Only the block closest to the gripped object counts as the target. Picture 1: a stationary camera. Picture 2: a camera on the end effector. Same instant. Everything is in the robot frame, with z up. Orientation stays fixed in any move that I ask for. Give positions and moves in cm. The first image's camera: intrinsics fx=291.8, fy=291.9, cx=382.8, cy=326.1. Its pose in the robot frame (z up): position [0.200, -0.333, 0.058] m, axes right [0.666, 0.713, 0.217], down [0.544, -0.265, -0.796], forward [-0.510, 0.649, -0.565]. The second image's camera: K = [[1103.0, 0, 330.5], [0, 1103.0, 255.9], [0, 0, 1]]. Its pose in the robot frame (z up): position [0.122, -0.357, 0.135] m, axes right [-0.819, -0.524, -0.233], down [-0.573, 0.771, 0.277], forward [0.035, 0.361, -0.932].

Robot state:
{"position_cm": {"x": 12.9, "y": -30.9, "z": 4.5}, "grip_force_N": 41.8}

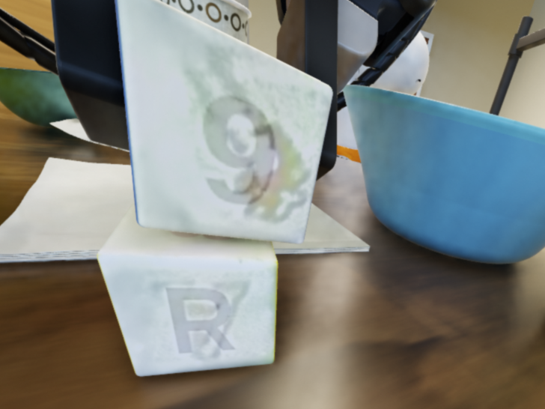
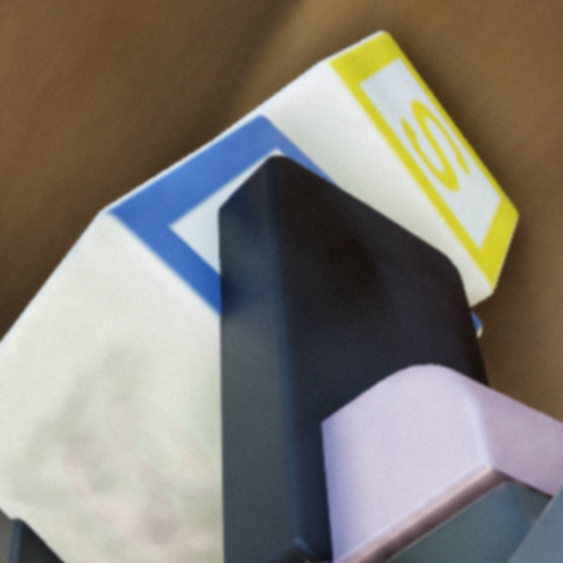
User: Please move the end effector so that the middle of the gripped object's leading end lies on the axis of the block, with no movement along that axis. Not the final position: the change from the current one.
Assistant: {"x": 0.2, "y": -0.5, "z": 0.0}
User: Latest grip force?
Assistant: 41.8 N
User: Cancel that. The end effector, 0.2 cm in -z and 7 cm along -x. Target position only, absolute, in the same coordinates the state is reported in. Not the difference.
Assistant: {"x": 5.9, "y": -30.9, "z": 4.3}
